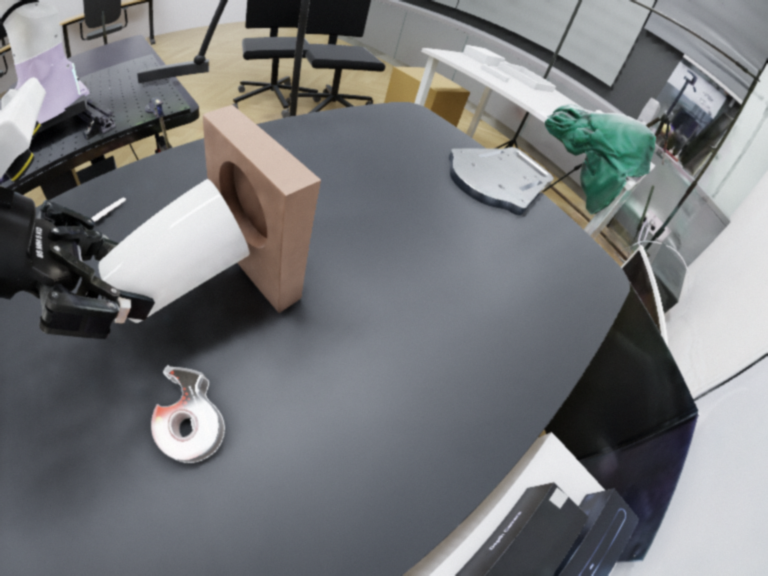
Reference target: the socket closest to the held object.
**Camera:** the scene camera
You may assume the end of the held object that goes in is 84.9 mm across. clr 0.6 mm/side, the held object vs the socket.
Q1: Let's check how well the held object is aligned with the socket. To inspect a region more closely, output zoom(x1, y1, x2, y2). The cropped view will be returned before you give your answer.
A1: zoom(70, 80, 330, 340)
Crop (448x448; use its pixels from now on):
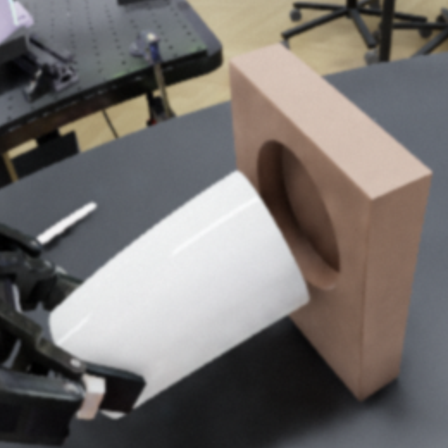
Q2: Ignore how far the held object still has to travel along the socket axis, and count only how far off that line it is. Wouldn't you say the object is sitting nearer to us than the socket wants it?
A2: No
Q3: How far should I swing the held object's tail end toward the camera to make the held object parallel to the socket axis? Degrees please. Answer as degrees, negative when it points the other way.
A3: 10
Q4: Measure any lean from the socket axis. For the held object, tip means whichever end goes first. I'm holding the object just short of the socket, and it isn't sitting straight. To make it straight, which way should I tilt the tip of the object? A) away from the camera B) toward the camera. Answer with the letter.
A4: A
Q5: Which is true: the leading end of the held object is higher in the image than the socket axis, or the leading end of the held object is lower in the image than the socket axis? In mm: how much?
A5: 4.1 mm lower
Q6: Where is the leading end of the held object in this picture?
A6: (271, 236)
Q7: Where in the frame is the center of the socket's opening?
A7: (294, 217)
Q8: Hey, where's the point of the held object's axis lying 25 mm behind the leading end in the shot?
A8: (233, 260)
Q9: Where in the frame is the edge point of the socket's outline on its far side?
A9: (272, 228)
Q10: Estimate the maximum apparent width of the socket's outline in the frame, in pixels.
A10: 161
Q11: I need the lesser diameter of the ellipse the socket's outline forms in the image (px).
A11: 57
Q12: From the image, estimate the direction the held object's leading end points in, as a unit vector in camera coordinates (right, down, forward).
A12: [0.74, -0.55, 0.39]
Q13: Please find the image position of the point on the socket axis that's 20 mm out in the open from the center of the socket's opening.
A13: (262, 233)
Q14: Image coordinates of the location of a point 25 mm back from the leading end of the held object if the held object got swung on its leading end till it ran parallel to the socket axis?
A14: (233, 256)
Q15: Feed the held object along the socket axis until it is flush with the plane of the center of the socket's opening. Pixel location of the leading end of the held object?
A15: (284, 230)
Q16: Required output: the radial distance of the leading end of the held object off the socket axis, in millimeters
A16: 25.1
